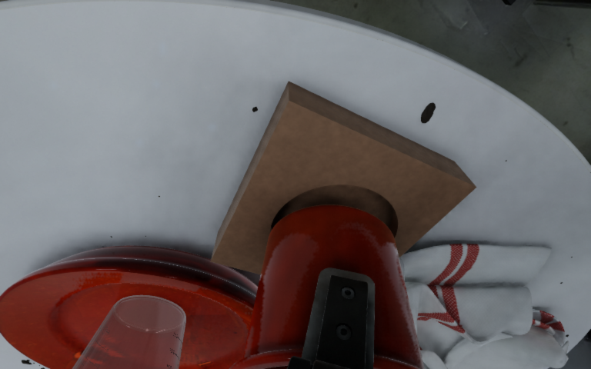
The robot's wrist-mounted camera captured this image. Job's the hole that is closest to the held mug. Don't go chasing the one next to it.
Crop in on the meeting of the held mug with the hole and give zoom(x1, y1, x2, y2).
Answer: zoom(180, 100, 440, 360)
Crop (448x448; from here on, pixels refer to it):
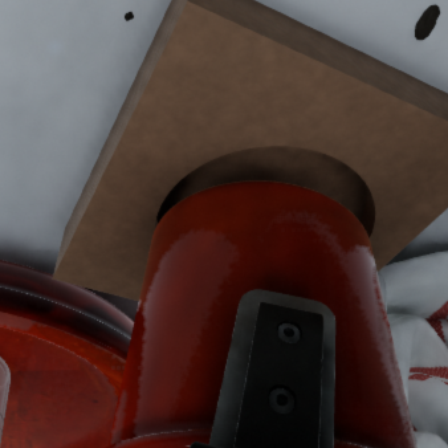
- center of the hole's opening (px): [264, 232]
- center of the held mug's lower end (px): [258, 250]
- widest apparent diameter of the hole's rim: 221 px
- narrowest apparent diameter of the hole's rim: 149 px
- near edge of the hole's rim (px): [250, 148]
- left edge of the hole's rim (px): [158, 248]
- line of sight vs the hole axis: 48.4°
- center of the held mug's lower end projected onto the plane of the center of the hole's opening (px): [256, 235]
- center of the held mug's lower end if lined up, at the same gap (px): [267, 246]
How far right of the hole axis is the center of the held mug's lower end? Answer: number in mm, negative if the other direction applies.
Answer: -3.4
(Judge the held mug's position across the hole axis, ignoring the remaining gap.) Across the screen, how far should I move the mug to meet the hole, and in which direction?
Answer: 3.4 mm to the right
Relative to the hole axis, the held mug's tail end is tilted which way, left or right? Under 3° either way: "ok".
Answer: left
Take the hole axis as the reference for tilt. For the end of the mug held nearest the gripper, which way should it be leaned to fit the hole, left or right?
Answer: right
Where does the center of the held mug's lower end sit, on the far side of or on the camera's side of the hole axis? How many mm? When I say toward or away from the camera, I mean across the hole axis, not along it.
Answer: 1.1 mm to the far side
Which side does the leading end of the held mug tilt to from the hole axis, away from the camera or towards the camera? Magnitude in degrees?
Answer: 2.6° towards
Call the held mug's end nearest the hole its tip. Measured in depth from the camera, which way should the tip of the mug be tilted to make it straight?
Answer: Away from the camera
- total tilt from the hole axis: 7.7°
